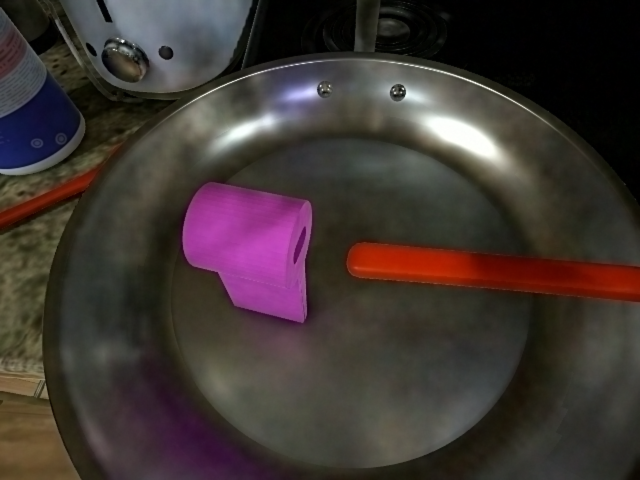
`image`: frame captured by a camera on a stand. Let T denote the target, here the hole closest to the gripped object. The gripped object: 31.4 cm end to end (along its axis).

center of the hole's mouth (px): (299, 244)
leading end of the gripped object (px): (348, 258)
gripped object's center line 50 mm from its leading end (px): (468, 268)
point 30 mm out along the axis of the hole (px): (368, 259)
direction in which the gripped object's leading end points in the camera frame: [-0.96, -0.07, 0.27]
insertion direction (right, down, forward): [-0.97, -0.20, 0.16]
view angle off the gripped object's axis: 79°
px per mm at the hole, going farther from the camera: 0.5
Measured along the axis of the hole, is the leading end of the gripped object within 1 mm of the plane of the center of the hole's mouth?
no
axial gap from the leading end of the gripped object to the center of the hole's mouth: 0.0212 m
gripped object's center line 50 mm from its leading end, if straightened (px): (463, 283)
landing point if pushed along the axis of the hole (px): (303, 248)
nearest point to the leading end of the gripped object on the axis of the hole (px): (347, 255)
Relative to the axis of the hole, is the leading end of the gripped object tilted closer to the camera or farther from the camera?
farther
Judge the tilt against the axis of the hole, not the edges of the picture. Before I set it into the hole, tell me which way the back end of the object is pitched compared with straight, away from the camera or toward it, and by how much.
Toward the camera by 7°
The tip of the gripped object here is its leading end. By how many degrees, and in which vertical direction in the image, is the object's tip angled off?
7° down
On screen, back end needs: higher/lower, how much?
Lower, 7°
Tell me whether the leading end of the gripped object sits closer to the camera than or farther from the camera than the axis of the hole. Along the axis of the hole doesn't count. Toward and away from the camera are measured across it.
farther
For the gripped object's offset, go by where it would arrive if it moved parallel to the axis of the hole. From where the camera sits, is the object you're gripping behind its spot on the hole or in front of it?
Behind
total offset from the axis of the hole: 0.0082 m
